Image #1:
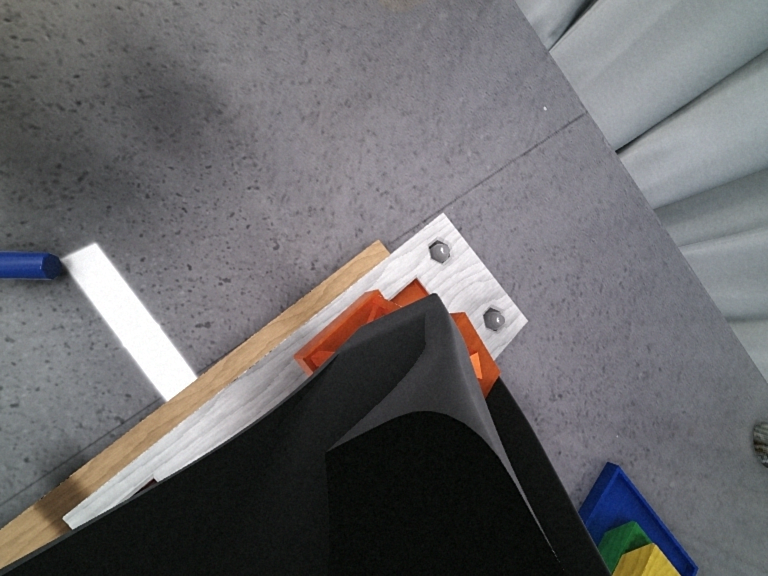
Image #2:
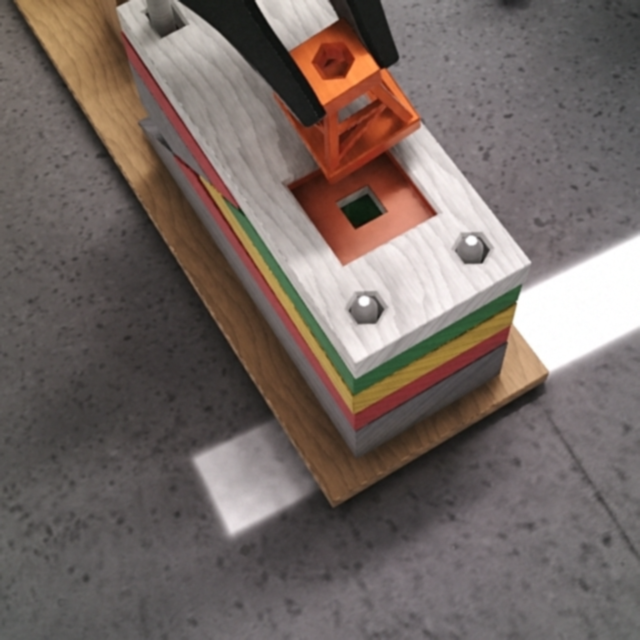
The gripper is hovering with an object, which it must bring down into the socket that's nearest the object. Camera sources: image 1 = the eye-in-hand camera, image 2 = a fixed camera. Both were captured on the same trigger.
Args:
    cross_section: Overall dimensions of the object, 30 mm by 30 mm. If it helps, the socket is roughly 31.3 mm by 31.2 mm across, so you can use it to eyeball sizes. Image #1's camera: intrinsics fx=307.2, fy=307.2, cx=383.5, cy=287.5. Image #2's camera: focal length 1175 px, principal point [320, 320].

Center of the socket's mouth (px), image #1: [415, 336]
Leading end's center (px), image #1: [359, 359]
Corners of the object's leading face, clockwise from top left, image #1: [291, 356], [364, 291], [412, 361], [353, 433]
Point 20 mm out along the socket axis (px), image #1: [442, 334]
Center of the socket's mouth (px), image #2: [361, 197]
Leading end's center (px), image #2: [348, 114]
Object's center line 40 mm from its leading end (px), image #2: [333, 62]
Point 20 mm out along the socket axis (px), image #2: [360, 157]
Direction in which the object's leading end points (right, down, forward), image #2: [0.11, 0.15, 0.98]
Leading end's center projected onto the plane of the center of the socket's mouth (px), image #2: [348, 129]
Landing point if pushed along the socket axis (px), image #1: [354, 358]
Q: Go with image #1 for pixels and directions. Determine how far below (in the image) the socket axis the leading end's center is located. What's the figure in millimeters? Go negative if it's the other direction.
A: +7.5
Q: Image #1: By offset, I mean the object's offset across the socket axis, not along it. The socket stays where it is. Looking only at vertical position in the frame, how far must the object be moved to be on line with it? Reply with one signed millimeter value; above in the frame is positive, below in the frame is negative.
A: +7.5 mm
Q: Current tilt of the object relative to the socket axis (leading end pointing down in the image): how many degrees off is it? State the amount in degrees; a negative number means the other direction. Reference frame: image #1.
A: -1
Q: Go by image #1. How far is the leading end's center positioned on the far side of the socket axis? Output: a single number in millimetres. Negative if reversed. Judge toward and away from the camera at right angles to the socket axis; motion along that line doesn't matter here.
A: -21.8
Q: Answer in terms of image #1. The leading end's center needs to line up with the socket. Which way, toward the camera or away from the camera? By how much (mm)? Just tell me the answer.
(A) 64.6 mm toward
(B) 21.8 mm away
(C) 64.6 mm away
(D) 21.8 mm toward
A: B
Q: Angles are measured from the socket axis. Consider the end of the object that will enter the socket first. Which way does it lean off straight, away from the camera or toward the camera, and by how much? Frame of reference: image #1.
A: Toward the camera, 17°
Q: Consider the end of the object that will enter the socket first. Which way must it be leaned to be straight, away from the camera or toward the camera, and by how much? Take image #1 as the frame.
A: Away from the camera, 17°
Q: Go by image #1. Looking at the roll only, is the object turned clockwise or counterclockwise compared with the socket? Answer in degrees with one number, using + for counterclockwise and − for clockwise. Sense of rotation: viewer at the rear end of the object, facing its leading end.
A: 0
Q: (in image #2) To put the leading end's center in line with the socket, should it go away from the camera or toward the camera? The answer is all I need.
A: Toward
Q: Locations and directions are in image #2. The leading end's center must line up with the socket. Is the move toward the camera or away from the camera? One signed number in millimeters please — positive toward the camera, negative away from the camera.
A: +22.8
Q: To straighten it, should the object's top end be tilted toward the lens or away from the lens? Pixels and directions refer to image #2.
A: Away from the lens, 17 degrees.
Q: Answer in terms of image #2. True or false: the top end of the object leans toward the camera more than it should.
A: True
